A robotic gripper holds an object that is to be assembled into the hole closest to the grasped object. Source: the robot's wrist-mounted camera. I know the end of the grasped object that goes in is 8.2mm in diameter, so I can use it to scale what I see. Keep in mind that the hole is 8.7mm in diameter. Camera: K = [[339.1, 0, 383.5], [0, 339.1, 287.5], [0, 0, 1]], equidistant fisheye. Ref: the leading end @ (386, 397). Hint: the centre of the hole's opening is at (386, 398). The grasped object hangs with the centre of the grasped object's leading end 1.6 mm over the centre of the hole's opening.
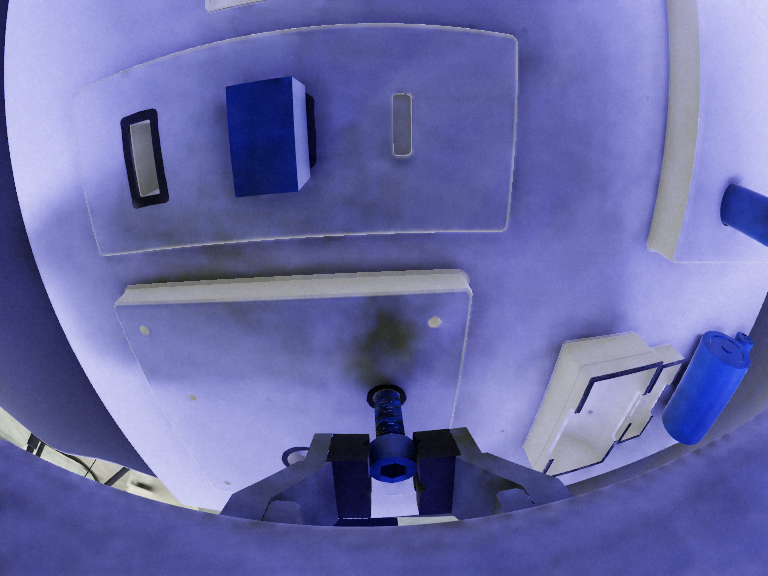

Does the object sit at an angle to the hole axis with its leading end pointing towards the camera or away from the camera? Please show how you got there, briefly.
If it were straight, the object would be seen about 47° from end-on
It's seen about 44° from end-on
Its back end leans 47 - 44 = 3° towards the camera, so its leading end points away from the camera
So: Away

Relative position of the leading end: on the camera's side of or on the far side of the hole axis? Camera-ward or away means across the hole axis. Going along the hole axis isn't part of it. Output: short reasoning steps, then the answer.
Leading end at (386, 397), hole at (386, 398)
Gap along the axis ≈ 1.6 mm
Pushed straight in, it lands at (386, 394)
Its miss has a component of 3.7 px towards the camera
Scale that way ≈ 2.1 px/mm
Offset = 3.7 / 2.1 = 1.8 mm
So: Camera's side
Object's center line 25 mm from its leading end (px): (392, 461)
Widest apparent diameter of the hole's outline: 27 px
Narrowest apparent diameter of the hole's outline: 18 px
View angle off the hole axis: 47°
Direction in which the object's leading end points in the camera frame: [-0.05, -0.43, 0.90]
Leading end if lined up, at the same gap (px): (386, 401)
